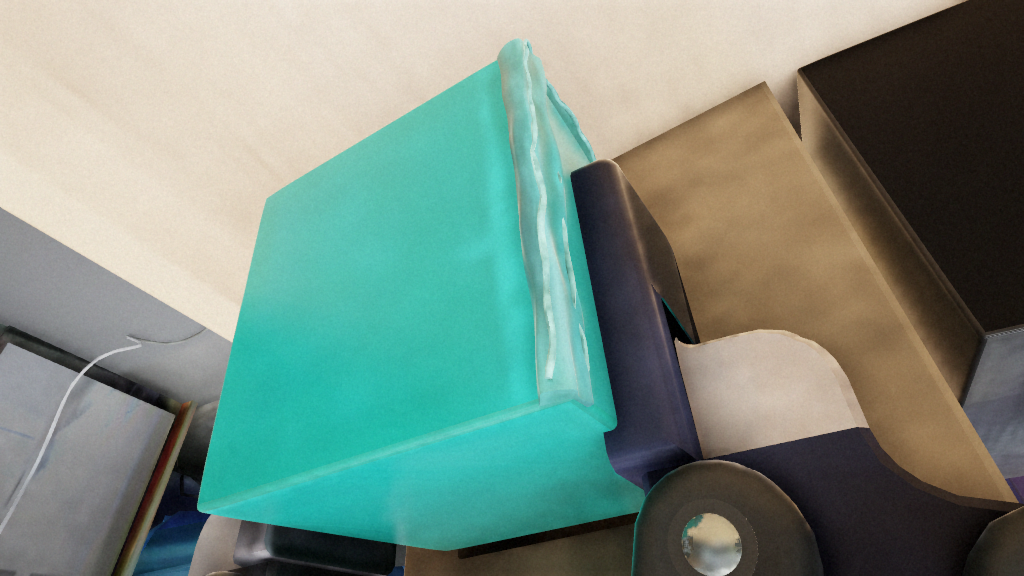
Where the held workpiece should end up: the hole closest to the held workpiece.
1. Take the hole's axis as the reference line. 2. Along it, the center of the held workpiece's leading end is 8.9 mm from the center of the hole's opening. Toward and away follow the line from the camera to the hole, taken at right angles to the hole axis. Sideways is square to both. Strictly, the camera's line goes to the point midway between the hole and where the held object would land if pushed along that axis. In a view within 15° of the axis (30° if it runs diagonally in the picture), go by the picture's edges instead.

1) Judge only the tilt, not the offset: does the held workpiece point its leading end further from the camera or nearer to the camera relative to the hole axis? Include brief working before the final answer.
Leading end at (550, 385)
30 mm back along its center line: (445, 312)
If it were straight, that would be at (436, 296)
The difference has a component of 15.3 px nearer to the camera
At about 4.5 px/mm, that's 15.3 / 4.5 = 3.4 mm
Its rear end leans asin(3.4 / 30) = 7° that way, so its leading end points further from the camera
Answer: further

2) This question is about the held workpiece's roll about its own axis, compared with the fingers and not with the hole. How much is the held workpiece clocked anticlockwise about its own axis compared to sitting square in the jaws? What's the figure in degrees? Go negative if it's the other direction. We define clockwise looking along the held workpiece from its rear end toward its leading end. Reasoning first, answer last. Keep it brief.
Across its leading end, its midline runs from (443, 419) to (678, 344)
Square in the fingers, that would run from (443, 418) to (678, 346)
So it's rolled about 1° anticlockwise
Answer: 1

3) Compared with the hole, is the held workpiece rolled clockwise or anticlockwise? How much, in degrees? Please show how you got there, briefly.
Across its leading end, its midline runs from (443, 419) to (678, 344)
Matched to the hole, that would run from (443, 419) to (678, 345)
So it's rolled about 0°
Answer: 0°

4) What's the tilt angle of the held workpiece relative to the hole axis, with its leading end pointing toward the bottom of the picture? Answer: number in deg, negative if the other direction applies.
-2

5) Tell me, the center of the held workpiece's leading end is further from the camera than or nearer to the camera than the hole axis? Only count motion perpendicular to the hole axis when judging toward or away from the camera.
nearer
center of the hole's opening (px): (563, 398)
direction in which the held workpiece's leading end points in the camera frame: [0.51, 0.45, 0.74]
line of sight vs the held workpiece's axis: 33°
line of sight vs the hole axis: 38°
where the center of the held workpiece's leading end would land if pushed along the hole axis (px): (575, 405)
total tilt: 7°
